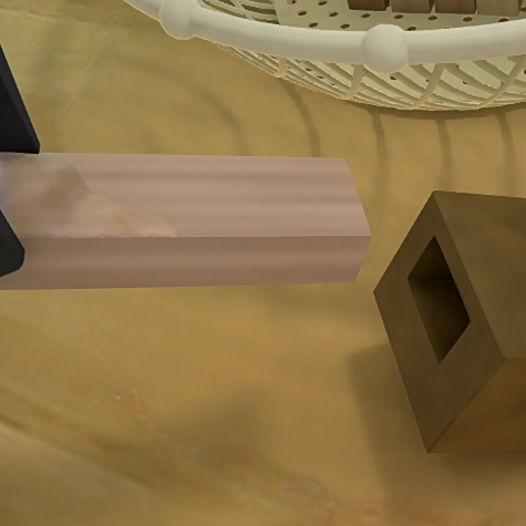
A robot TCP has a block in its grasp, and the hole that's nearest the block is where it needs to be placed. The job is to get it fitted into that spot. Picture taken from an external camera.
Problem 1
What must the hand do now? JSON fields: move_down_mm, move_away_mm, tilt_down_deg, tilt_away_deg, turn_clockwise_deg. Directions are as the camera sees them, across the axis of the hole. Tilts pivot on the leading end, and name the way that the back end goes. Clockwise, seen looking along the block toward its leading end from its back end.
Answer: {"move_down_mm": 15.2, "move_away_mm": 4.6, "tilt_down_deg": -4, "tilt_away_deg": -6, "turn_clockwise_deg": 1}
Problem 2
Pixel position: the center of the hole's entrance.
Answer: (436, 298)
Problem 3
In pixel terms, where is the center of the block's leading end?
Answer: (351, 219)
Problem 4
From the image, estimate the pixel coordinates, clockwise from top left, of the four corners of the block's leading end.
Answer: (346, 157), (373, 235), (355, 283), (331, 205)
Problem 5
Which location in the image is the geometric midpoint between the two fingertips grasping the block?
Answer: (4, 216)
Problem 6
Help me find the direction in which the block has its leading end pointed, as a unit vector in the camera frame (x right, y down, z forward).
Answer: [0.96, 0.00, 0.27]
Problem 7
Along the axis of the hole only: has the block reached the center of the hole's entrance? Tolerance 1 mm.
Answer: No
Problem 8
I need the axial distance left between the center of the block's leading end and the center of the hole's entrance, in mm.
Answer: 22.9 mm
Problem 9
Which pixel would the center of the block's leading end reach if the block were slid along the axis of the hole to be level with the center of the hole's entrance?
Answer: (451, 226)
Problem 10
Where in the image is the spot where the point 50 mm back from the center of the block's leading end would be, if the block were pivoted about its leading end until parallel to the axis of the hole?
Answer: (95, 201)
